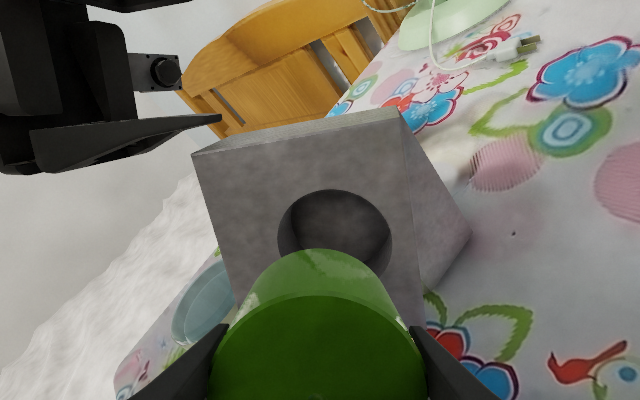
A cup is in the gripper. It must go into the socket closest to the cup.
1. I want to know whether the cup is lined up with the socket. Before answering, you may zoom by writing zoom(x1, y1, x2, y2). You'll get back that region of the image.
zoom(140, 20, 520, 400)
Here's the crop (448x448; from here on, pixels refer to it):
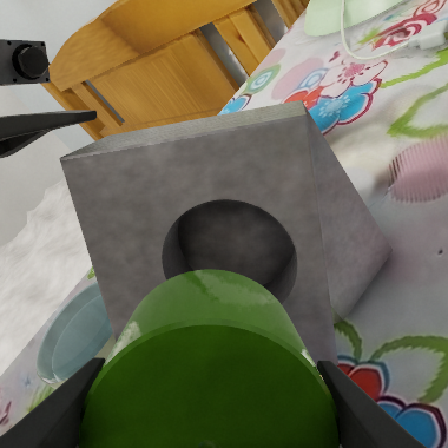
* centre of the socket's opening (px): [228, 264]
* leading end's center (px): [210, 356]
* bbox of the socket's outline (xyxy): [162, 199, 297, 323]
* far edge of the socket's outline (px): [213, 320]
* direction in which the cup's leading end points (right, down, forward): [0.00, -0.07, 1.00]
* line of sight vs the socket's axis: 27°
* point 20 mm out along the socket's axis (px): [220, 290]
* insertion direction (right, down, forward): [0.16, -0.34, 0.93]
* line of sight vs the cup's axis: 22°
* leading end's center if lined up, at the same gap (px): [208, 335]
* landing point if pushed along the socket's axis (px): [228, 281]
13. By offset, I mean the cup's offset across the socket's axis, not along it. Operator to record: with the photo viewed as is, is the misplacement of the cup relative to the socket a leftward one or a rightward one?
Rightward
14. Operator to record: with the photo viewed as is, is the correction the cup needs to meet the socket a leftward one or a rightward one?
Leftward
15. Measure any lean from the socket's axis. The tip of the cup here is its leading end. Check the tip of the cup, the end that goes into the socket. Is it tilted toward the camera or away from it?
Away from it
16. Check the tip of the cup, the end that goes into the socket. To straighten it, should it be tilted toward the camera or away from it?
Toward the camera
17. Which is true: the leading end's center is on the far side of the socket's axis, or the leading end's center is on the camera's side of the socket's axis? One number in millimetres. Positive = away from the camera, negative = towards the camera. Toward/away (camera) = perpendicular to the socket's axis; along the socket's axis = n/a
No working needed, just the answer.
+7
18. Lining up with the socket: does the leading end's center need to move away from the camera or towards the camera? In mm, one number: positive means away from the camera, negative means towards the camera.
-7
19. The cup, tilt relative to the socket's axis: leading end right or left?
left
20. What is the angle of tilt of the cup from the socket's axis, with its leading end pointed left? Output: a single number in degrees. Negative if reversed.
+5
